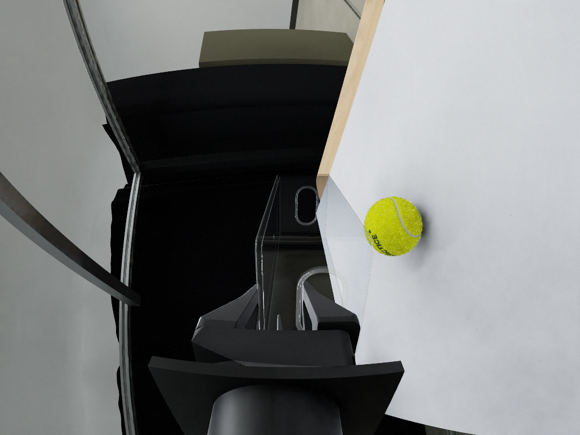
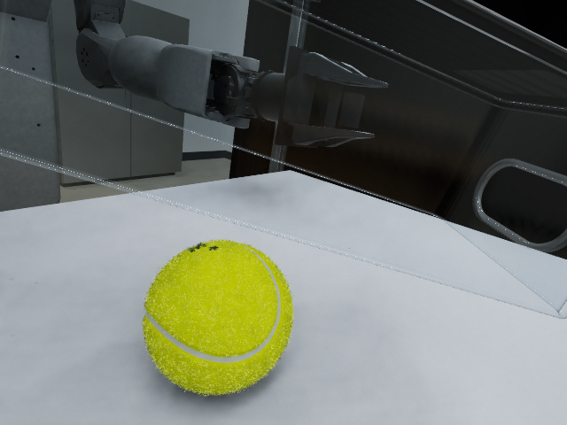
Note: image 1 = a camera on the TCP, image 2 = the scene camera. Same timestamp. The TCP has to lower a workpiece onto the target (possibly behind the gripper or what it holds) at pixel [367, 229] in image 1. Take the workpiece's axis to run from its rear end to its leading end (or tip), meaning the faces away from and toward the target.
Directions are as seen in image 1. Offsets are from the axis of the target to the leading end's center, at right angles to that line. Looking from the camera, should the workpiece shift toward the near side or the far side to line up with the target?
Near side
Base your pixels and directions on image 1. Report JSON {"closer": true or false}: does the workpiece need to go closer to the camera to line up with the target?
{"closer": true}
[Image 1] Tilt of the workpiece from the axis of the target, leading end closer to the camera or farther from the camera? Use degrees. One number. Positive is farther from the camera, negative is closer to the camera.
-9.3
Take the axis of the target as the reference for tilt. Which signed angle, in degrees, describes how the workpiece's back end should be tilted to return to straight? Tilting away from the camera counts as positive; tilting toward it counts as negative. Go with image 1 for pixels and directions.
-9.3°
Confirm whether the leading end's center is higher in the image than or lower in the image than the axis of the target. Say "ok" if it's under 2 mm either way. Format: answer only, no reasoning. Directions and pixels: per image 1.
Lower
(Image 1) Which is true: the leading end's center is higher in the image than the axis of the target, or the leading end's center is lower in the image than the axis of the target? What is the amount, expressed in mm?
Lower, 6 mm
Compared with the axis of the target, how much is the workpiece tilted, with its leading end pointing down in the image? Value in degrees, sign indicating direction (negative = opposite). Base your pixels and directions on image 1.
6.5
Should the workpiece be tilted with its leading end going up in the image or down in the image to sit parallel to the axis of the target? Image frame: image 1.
Up
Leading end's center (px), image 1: (339, 237)
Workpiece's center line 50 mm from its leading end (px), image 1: (292, 237)
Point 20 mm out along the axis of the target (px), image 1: (350, 230)
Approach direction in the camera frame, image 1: [0.98, -0.08, 0.16]
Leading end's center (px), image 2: (248, 177)
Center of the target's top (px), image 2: (227, 249)
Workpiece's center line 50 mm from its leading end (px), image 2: (289, 55)
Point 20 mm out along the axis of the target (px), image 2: (232, 205)
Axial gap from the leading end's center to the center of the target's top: 30 mm
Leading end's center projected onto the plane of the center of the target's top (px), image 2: (240, 241)
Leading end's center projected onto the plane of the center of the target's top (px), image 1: (365, 235)
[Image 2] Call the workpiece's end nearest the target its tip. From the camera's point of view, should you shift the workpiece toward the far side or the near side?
The near side
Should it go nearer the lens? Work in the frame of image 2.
Yes
